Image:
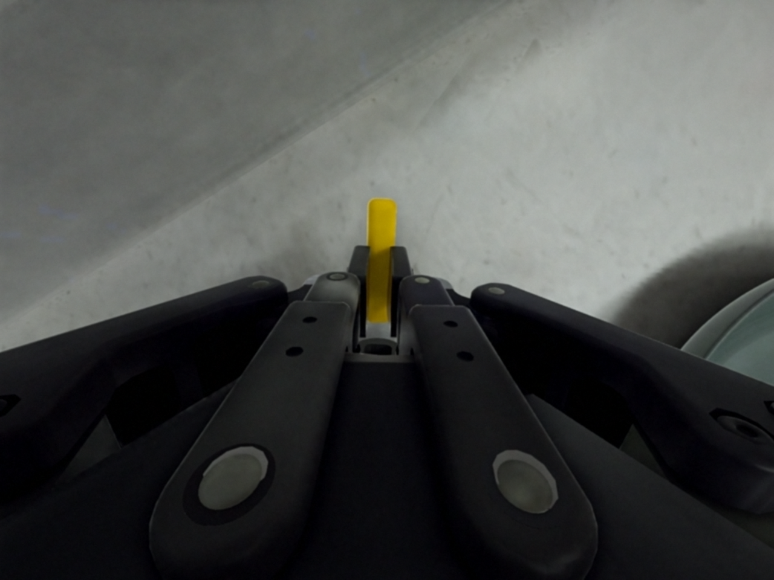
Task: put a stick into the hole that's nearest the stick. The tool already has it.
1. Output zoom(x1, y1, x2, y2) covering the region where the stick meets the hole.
zoom(300, 220, 490, 410)
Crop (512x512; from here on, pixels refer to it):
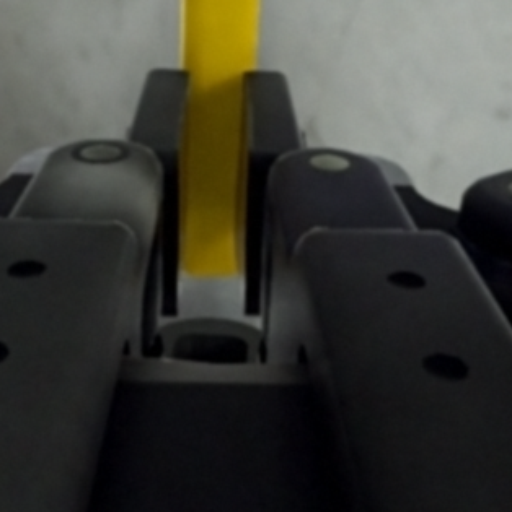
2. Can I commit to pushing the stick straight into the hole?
No. Roll the stick 11° clockwise, as seen from its tail end. Then guide it straight in.
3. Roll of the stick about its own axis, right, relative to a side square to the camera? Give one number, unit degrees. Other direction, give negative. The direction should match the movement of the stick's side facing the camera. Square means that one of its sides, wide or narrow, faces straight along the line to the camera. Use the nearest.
7
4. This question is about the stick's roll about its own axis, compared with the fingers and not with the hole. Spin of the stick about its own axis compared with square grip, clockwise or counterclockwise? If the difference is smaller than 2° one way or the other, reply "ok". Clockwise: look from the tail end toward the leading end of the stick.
Counterclockwise
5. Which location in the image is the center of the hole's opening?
(209, 354)
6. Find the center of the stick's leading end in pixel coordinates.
(210, 267)
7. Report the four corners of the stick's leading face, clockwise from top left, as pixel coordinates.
(177, 255), (236, 254), (244, 281), (182, 282)
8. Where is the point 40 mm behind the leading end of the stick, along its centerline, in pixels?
(218, 29)
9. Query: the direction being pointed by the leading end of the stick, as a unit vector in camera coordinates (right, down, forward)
[-0.04, 0.94, 0.34]
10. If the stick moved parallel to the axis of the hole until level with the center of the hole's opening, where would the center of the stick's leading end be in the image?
(207, 353)
